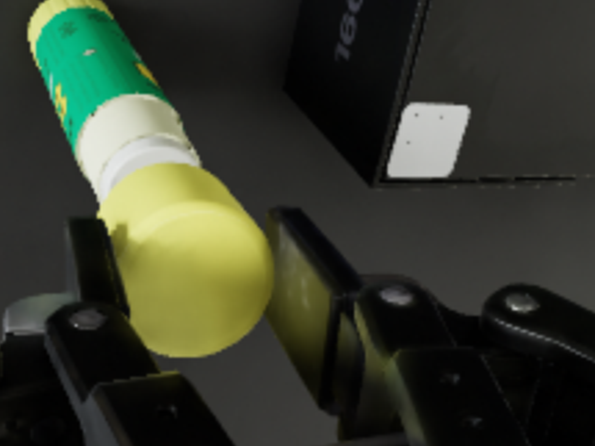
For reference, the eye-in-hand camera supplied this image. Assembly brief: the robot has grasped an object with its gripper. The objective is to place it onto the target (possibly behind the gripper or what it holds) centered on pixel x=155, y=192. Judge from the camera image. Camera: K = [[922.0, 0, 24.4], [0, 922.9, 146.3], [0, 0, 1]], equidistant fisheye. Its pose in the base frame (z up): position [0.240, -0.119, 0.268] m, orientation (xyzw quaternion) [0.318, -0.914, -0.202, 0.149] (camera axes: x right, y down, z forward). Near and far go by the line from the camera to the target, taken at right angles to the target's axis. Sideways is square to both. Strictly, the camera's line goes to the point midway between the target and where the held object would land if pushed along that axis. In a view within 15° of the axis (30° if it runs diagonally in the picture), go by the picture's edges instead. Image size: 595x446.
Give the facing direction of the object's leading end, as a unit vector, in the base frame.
[-0.25, 0.12, -0.96]
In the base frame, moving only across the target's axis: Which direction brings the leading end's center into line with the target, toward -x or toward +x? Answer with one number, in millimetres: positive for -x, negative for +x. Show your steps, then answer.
Move to the right ≈ 1.8 mm, along [-0.39, -0.92, 0.00]
Move further from the camera ≈ 10.9 mm, along [-0.92, 0.39, 0.00]
x: 1.8 × -0.39 + 10.9 × -0.92 = -10.7 mm
So: +10.7
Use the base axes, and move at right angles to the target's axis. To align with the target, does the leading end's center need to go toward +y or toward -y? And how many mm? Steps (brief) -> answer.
Move to the right ≈ 1.8 mm, along [-0.39, -0.92, 0.00]
Move further from the camera ≈ 10.9 mm, along [-0.92, 0.39, 0.00]
y: 1.8 × -0.92 + 10.9 × 0.39 = 2.6 mm
So: 2.6 mm +y
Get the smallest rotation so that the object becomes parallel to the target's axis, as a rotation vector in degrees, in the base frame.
[-7, -15, 0]
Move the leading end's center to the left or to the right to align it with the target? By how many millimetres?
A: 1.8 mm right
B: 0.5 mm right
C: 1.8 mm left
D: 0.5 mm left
A
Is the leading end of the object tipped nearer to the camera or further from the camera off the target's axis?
further
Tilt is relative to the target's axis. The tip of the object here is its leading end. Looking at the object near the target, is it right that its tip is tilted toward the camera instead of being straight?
No
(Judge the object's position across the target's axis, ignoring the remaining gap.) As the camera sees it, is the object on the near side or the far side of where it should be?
the near side
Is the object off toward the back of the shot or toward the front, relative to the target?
Toward the front
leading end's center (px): (167, 233)
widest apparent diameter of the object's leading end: 147 px
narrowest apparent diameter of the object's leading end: 136 px
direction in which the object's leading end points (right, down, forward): [-0.03, -0.23, 0.97]
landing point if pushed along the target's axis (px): (131, 161)
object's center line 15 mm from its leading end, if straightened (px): (187, 274)
